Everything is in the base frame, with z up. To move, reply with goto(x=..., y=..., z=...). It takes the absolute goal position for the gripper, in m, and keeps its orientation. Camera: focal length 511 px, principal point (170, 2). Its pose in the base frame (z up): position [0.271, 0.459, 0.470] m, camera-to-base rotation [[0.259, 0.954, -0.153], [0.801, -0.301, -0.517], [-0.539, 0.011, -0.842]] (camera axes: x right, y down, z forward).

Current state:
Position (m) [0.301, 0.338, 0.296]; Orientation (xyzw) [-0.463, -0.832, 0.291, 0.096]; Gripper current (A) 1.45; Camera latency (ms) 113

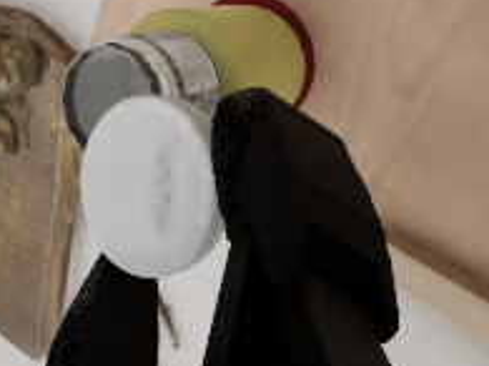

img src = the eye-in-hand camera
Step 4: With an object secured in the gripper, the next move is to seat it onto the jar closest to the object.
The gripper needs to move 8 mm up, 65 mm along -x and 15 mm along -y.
goto(x=0.236, y=0.323, z=0.304)
